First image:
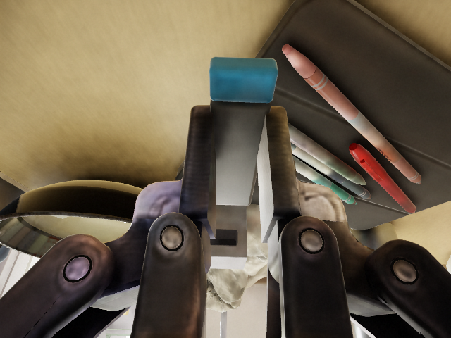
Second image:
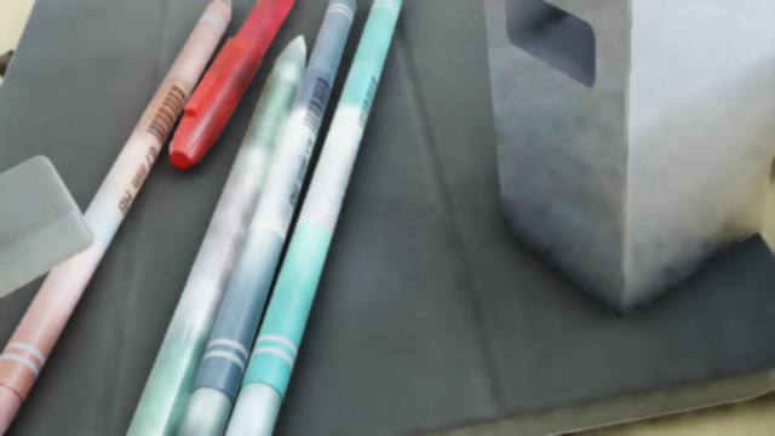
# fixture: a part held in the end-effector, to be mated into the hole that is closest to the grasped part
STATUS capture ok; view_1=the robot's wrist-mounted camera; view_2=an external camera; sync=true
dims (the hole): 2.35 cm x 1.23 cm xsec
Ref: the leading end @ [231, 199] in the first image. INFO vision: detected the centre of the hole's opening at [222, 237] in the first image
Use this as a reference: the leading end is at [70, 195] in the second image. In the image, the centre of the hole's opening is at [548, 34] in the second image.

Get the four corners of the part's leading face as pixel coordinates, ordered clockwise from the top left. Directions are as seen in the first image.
[212, 193], [250, 194], [250, 206], [212, 205]

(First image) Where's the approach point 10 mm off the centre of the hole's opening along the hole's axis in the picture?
[222, 232]

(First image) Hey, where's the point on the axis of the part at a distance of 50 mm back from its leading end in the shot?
[238, 122]

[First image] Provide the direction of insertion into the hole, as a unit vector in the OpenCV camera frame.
[-0.02, 0.53, 0.85]

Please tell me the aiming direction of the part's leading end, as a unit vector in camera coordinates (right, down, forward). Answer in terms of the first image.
[-0.03, 0.60, 0.80]

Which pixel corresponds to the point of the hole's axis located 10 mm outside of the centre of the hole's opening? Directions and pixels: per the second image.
[501, 57]

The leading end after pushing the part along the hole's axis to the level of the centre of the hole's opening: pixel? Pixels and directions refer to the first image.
[227, 248]

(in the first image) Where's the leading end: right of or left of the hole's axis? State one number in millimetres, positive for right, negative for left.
4

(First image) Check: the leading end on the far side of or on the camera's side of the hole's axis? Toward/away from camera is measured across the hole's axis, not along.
camera's side

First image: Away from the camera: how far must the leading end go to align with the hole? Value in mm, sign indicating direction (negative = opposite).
8

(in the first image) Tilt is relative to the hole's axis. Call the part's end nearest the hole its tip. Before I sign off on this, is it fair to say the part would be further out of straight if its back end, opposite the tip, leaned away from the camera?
Yes

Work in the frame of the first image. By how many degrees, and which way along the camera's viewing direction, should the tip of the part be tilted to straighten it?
5° away from the camera

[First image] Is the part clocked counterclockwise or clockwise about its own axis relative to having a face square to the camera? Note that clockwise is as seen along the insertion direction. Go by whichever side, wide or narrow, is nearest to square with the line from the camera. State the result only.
counterclockwise

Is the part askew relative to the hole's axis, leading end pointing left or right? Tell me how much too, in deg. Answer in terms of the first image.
left, 1°

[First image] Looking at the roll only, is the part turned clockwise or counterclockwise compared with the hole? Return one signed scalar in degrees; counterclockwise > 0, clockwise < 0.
0

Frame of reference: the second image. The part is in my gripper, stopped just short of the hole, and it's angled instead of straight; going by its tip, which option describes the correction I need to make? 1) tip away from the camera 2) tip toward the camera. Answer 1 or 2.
1

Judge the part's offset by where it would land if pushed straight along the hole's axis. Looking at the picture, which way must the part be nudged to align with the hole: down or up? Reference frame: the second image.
Down

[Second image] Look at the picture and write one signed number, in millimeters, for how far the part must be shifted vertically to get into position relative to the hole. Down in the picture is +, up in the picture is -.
+9 mm
